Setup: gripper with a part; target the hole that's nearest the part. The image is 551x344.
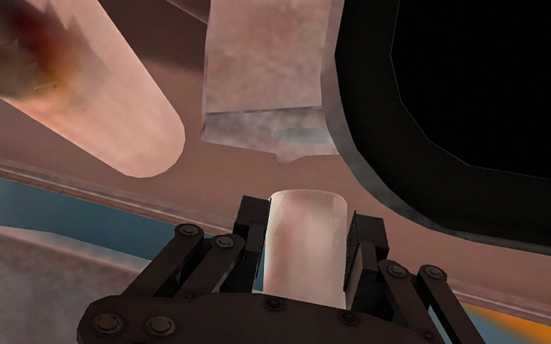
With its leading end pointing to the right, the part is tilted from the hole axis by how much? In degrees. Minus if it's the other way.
1

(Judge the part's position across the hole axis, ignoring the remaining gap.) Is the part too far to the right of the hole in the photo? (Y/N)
N

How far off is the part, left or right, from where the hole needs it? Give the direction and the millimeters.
0.7 mm left

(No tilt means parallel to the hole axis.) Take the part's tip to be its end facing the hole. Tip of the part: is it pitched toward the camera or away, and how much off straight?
Away, 7°

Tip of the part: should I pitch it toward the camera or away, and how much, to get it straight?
Toward, 7°

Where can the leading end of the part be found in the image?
(307,197)

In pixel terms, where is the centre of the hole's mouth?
(311,136)

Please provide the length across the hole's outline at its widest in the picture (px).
81

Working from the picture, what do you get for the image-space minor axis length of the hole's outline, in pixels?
16

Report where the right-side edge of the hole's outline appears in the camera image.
(351,137)

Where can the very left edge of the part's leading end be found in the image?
(267,196)

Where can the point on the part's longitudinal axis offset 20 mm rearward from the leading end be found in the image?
(304,263)

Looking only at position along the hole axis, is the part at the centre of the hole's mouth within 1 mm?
No

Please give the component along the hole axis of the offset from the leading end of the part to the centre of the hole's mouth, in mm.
19.1

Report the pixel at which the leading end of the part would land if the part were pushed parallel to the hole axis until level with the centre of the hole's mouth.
(308,136)

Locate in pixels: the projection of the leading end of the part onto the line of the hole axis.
(309,197)

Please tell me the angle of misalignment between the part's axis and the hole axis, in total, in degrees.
7
